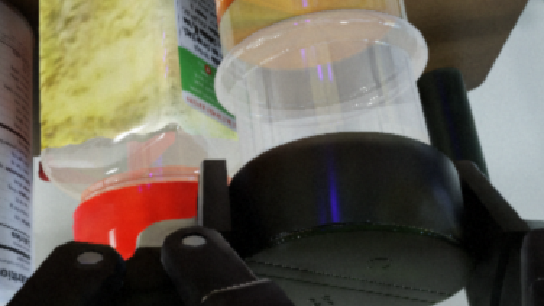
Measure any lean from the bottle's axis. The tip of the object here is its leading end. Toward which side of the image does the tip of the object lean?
Right

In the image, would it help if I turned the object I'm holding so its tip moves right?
No

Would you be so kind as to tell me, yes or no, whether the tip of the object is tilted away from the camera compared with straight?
Yes

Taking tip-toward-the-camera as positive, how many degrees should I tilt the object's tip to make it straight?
12 degrees

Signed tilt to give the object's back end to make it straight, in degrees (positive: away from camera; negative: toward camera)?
+12°
